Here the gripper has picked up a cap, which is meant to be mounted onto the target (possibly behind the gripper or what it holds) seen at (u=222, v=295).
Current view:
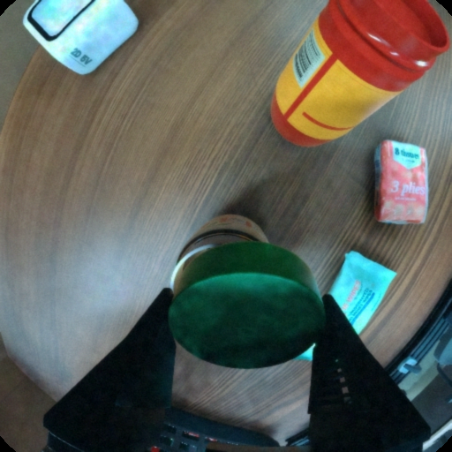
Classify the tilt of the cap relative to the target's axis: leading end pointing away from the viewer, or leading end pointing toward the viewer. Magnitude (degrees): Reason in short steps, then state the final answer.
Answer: If it were straight, the cap would be seen about 32° from end-on
It's seen about 45° from end-on
Its tail end leans 45 - 32 = 13° away from the viewer, so its leading end points toward the viewer
Final answer: 13 deg toward

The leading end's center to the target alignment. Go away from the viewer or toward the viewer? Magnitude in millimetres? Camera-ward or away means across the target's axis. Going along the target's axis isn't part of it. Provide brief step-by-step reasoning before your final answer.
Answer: Leading end at (247, 301), target at (222, 295)
Gap along the axis ≈ 11.9 mm
Pushed straight on, it lands at (246, 290)
Its miss has a component of 7.2 px toward the viewer
Scale that way ≈ 1.61 px/mm
Offset = 7.2 / 1.61 = 4.5 mm
Final answer: 4.5 mm away
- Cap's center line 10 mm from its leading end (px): (246, 317)
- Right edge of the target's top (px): (277, 298)
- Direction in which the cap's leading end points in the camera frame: [0.09, -0.42, 0.90]
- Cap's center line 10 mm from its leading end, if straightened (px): (247, 313)
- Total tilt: 14 deg
